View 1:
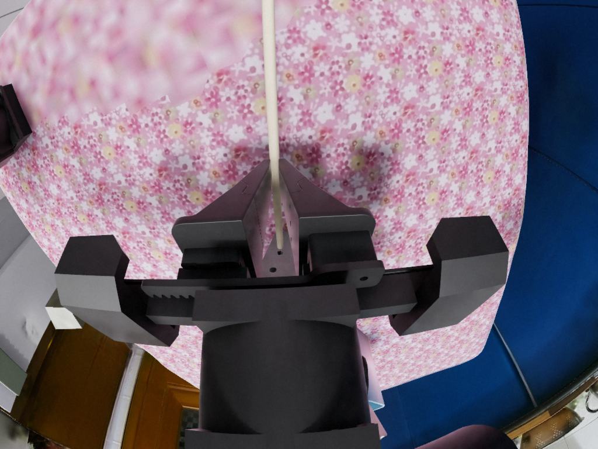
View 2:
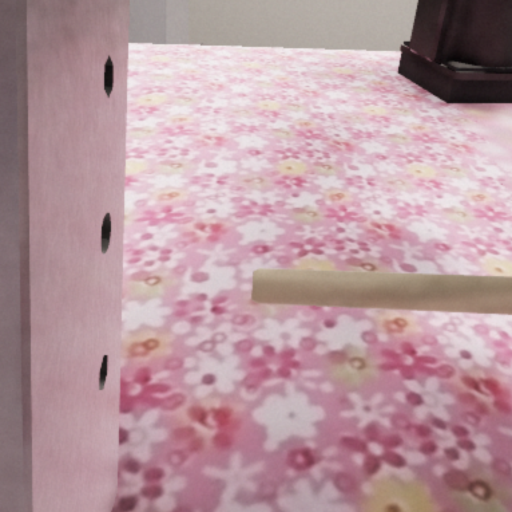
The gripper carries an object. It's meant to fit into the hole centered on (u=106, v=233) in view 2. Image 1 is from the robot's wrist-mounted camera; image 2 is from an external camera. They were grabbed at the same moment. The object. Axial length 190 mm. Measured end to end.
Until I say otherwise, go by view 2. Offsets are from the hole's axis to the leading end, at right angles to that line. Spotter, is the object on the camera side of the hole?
Yes

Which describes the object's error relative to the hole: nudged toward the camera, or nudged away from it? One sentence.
It's nudged toward the camera.

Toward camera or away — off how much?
4.6 mm toward the camera.

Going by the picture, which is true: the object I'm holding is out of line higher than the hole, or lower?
lower

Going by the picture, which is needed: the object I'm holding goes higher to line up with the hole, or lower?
higher

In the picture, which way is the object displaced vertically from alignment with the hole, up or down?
Down
